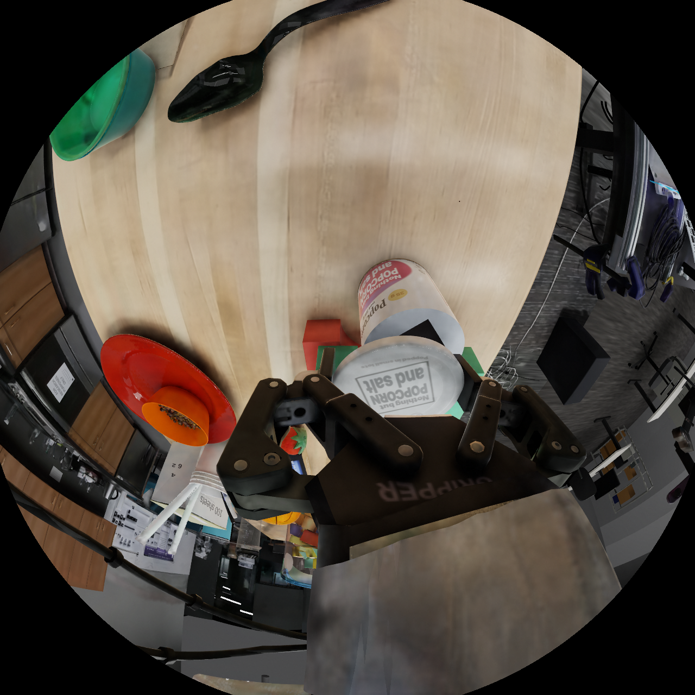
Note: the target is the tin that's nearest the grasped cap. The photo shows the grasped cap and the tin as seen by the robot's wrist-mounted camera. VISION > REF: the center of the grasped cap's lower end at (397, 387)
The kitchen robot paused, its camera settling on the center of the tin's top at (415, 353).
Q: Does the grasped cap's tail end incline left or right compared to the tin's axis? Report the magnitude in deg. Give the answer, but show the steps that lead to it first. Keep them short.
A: Leading end at (397, 387)
10 mm back along its center line: (399, 400)
If it were straight, that would be at (399, 400)
The difference has a component of 0.4 px left
At about 1.75 px/mm, that's 0.4 / 1.75 = 0.2 mm
Its tail end leans asin(0.2 / 10) = 1° that way, so its leading end points right
Answer: 1° left
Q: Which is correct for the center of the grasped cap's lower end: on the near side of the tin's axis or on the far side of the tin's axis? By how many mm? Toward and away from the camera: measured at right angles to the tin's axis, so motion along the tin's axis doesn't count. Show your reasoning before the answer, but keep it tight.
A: Leading end at (397, 387), tin at (415, 353)
Gap along the axis ≈ 31.0 mm
Pushed straight on, it lands at (390, 352)
Its miss has a component of 6.8 px to the near side
Scale that way ≈ 1.06 px/mm
Offset = 6.8 / 1.06 = 6.4 mm
Answer: 6.4 mm to the near side
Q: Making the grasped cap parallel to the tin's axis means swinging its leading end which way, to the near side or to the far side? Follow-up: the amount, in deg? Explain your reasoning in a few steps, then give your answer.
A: If it were straight, the grasped cap would be seen about 50° from end-on
It's seen about 49° from end-on
Its tail end leans 50 - 49 = 1° to the near side, so its leading end points to the far side
Answer: 1° to the near side
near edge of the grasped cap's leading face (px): (381, 337)
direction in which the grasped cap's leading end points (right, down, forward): [0.02, -0.64, 0.77]
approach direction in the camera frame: [-0.01, -0.65, 0.76]
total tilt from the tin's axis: 2°
